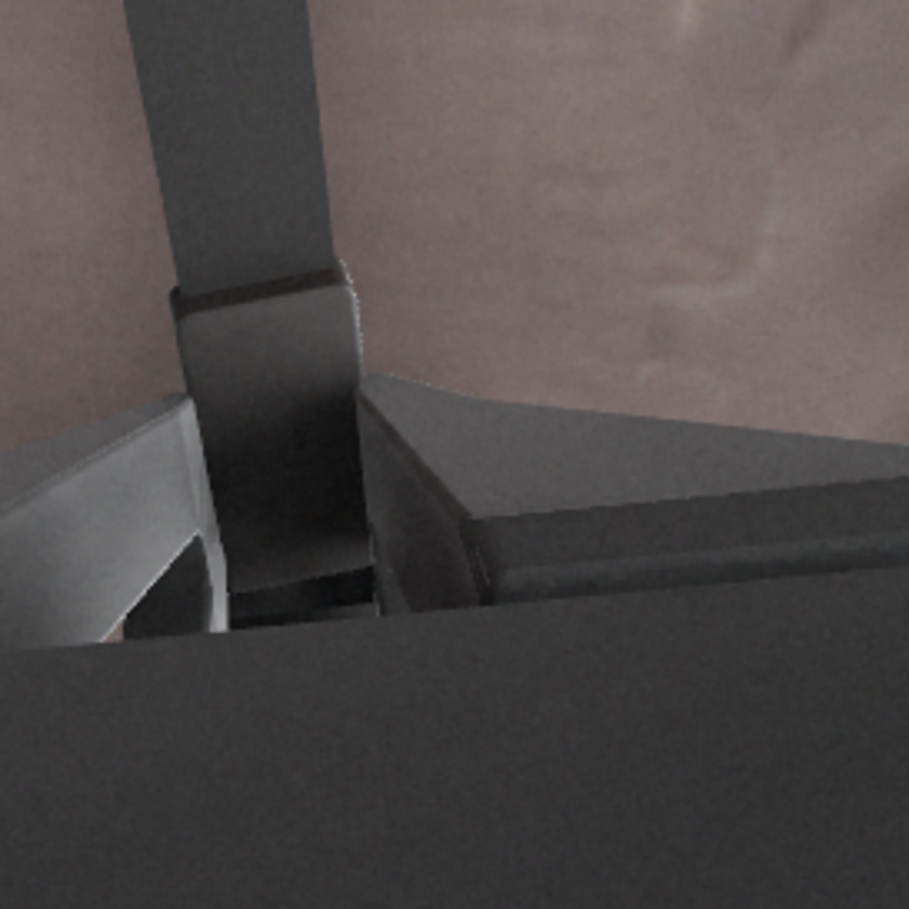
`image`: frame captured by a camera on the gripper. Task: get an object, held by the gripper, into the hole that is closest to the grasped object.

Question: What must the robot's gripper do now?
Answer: Twist the object 7° clockwise, as seen from its back end. Then push it straight in.

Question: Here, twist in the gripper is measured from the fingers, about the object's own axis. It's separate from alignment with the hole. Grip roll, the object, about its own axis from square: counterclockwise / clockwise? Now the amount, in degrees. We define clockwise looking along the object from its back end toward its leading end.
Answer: Counterclockwise, 9°

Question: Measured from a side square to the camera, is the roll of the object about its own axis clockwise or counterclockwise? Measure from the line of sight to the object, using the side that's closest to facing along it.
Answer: Counterclockwise

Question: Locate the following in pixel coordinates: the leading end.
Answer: [301, 564]

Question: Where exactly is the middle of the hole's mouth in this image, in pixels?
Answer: [303, 569]

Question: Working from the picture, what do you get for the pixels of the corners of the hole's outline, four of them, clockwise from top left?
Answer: [196, 543], [403, 519], [418, 598], [198, 622]

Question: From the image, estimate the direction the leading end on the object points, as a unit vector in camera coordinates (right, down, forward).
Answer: [0.11, 0.73, 0.67]

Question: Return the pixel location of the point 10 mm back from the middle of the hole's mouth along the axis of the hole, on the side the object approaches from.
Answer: [293, 485]
